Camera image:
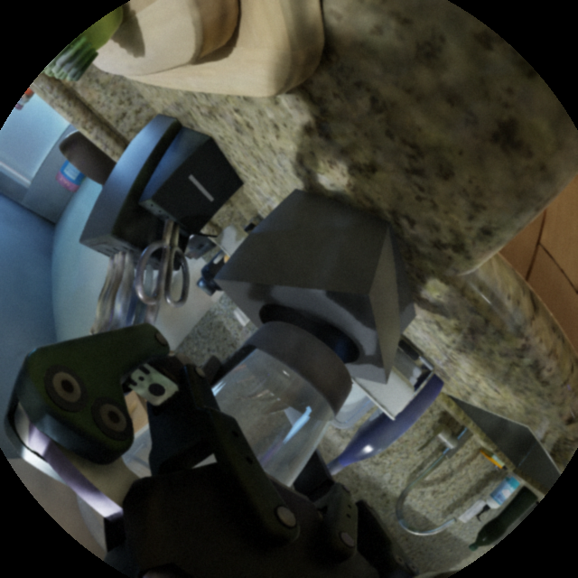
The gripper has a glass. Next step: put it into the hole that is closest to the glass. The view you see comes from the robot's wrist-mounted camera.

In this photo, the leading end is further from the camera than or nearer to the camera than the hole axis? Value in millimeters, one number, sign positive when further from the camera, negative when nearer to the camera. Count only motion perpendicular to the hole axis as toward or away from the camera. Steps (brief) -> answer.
Leading end at (305, 359), hole at (307, 338)
Gap along the axis ≈ 16.6 mm
Pushed straight in, it lands at (315, 339)
Its miss has a component of 2.8 px nearer to the camera
Scale that way ≈ 0.48 px/mm
Offset = 2.8 / 0.48 = 5.8 mm
So: -5.8
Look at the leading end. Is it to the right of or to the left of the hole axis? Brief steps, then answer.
Leading end at (305, 359), hole at (307, 338)
Gap along the axis ≈ 16.6 mm
Pushed straight in, it lands at (315, 339)
Its miss has a component of 7.6 px to the right
Scale that way ≈ 1.39 px/mm
Offset = 7.6 / 1.39 = 5.5 mm
So: right
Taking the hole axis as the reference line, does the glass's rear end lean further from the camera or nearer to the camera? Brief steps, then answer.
If it were straight, the glass would be seen about 75° from end-on
It's seen about 67° from end-on
Its rear end leans 75 - 67 = 8° nearer to the camera, so its leading end points further from the camera
So: nearer
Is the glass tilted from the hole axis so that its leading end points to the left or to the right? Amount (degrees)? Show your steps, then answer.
Leading end at (305, 359)
50 mm back along its center line: (257, 417)
If it were straight, that would be at (272, 426)
The difference has a component of 16.6 px to the left
At about 1.63 px/mm, that's 16.6 / 1.63 = 10.2 mm
Its rear end leans asin(10.2 / 50) = 12° that way, so its leading end points to the right
So: 12° right
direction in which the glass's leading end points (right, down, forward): [0.60, -0.58, 0.55]
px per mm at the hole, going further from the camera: 0.5
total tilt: 15°
